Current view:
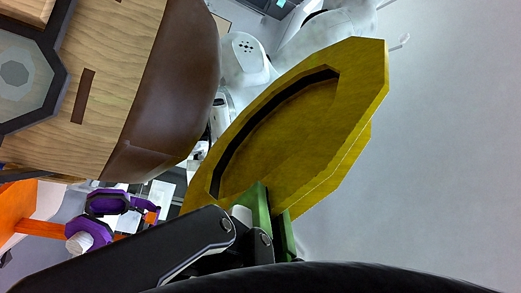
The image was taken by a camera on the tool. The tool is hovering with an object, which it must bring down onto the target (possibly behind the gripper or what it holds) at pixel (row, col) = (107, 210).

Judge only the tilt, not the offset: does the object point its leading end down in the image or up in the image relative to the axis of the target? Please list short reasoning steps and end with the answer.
Leading end at (264, 126)
30 mm back along its center line: (288, 150)
If it were straight, that would be at (297, 137)
The difference has a component of 14.9 px down in the image
At about 1.19 px/mm, that's 14.9 / 1.19 = 12.5 mm
Its tail end leans asin(12.5 / 30) = 25° that way, so its leading end points up in the image
=> Up

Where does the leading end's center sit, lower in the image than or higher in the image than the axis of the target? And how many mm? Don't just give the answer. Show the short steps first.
Leading end at (264, 126), target at (210, 107)
Gap along the axis ≈ 45.2 mm
Pushed straight on, it lands at (210, 108)
Its miss has a component of 0.9 px down in the image
Scale that way ≈ 1.33 px/mm
Offset = 0.9 / 1.33 = 0.7 mm
=> 0.7 mm lower

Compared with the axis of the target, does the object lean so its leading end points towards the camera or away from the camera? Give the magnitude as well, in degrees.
4° towards

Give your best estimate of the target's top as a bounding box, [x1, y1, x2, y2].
[199, 70, 223, 138]

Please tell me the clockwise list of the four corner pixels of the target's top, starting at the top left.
(223, 70), (203, 136), (199, 138), (215, 84)

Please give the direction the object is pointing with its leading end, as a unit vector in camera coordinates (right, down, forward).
[-0.68, -0.65, -0.35]
